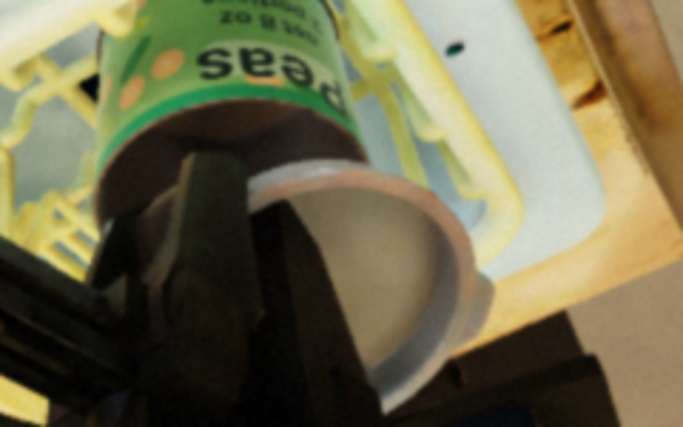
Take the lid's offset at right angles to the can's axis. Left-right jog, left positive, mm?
12 mm

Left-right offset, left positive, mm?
-12 mm

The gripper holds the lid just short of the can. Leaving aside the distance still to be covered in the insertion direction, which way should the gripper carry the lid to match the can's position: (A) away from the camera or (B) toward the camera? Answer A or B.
A

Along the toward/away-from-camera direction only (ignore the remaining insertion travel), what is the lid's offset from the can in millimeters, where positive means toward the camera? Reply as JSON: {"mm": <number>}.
{"mm": 3}

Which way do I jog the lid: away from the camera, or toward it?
away

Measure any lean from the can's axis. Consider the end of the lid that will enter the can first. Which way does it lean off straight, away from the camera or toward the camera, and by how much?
Away from the camera, 12°

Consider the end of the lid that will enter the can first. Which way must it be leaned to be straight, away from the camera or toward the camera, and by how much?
Toward the camera, 12°

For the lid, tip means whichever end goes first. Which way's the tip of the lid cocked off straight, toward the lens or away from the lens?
Away

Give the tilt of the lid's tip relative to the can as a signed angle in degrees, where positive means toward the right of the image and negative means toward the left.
-8°

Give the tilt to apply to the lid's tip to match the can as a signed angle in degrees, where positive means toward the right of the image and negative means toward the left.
+8°

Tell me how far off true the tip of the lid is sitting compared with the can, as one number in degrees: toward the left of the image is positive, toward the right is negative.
8°
